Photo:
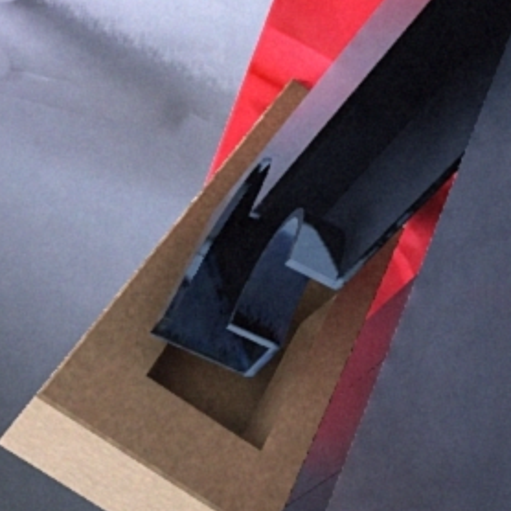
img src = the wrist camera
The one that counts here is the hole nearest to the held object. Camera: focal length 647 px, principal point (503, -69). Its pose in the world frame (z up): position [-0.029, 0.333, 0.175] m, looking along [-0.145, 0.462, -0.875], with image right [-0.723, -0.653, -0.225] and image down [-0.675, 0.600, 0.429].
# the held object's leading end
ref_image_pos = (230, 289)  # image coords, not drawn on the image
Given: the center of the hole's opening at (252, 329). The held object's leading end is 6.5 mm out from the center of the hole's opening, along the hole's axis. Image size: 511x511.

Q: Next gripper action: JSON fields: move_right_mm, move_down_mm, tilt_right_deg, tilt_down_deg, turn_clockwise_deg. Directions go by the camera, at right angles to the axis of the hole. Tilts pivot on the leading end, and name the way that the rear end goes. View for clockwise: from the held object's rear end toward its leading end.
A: {"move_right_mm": 9.4, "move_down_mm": 3.7, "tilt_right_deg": -1, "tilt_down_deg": 8, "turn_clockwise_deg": 8}

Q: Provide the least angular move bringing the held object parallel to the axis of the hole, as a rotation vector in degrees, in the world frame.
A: [-8, -1, -1]

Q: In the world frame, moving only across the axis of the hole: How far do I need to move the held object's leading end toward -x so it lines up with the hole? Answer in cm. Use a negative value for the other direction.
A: +1.01

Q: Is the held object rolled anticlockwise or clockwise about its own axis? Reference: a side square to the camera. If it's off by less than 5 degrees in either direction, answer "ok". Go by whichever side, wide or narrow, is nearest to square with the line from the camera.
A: Anticlockwise

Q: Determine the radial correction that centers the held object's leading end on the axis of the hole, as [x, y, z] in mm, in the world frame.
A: [-10.1, -0.8, 0.9]
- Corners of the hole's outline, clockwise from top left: (246, 228), (337, 293), (261, 451), (145, 375)
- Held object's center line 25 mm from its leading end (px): (286, 226)
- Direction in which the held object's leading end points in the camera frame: [-0.61, 0.71, 0.35]
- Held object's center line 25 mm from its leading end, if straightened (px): (279, 240)
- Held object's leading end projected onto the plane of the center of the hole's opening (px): (218, 300)
